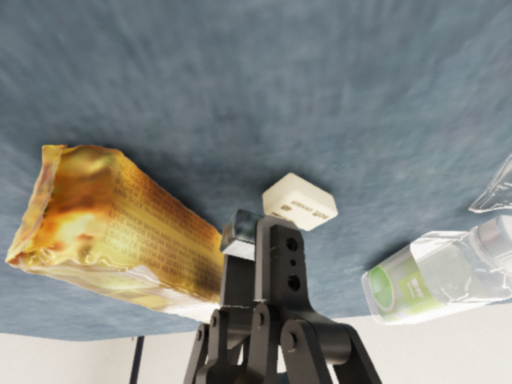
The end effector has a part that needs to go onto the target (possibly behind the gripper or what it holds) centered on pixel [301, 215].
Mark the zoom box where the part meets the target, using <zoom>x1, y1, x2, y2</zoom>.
<zoom>110, 100, 360, 350</zoom>
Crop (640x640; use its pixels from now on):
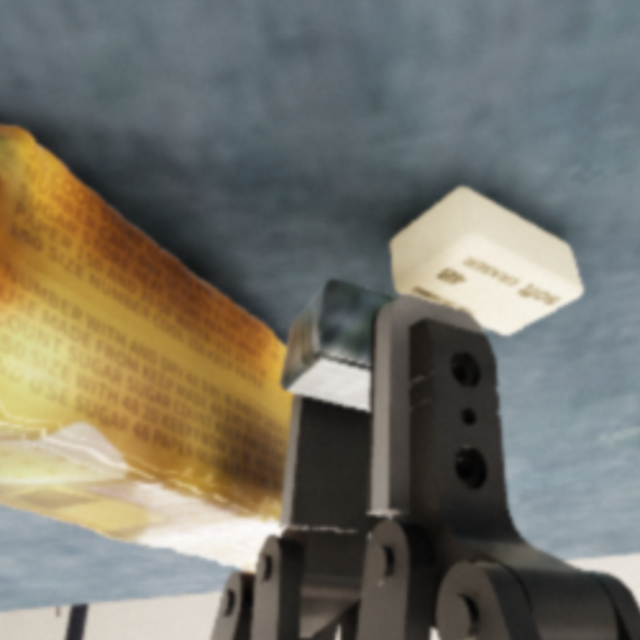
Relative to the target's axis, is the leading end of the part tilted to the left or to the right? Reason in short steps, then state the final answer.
Leading end at (384, 321)
10 mm back along its center line: (380, 364)
If it were straight, that would be at (387, 362)
The difference has a component of 7.9 px to the left
At about 4.74 px/mm, that's 7.9 / 4.74 = 1.7 mm
Its rear end leans asin(1.7 / 10) = 10° that way, so its leading end points to the right
=> Right
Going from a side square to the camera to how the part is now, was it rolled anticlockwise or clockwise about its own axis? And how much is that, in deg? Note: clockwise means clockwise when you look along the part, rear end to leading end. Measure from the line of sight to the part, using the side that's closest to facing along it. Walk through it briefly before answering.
Across its leading end, its midline runs from (308, 299) to (455, 341)
Square to the camera, that would run from (304, 312) to (465, 330)
So it's rolled about 22° clockwise
=> 22° clockwise
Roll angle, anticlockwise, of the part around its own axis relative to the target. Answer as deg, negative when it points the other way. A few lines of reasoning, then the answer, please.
Across its leading end, its midline runs from (308, 299) to (455, 341)
Matched to the target, that would run from (318, 291) to (443, 347)
So it's rolled about 15° anticlockwise
=> 15
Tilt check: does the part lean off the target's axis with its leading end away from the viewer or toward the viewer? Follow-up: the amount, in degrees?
3° toward
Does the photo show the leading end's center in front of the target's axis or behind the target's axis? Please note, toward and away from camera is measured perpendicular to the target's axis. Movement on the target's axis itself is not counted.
In front
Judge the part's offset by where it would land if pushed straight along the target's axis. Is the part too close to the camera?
Yes.
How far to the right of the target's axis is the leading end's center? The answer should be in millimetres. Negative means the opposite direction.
-24.7
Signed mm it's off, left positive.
24.7 mm
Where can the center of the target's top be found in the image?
(491, 294)
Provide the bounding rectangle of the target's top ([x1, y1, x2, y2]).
[391, 237, 587, 339]
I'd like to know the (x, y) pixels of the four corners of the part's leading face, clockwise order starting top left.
(330, 272), (487, 320), (427, 359), (290, 321)
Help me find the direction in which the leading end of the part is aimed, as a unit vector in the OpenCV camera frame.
[0.11, -0.83, 0.55]
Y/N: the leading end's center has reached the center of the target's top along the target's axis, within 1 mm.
No
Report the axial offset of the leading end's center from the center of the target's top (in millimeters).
8.3
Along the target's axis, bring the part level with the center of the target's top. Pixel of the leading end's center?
(382, 289)
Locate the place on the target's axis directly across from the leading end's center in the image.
(497, 325)
